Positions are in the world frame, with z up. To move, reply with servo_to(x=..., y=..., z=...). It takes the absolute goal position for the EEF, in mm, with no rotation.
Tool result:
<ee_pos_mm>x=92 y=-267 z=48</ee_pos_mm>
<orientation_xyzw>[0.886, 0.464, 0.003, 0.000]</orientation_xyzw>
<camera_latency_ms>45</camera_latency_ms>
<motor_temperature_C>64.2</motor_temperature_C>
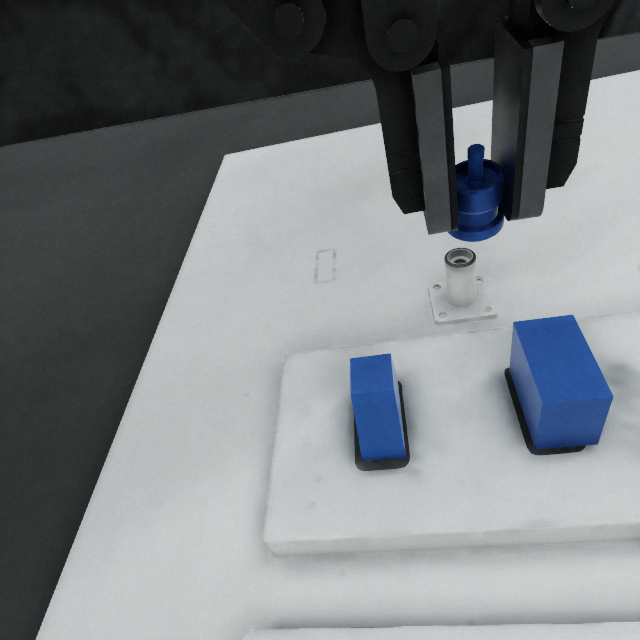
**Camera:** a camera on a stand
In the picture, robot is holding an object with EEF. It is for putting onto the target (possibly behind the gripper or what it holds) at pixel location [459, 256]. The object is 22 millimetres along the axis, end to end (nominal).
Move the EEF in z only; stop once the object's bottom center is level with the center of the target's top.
servo_to(x=92, y=-267, z=37)
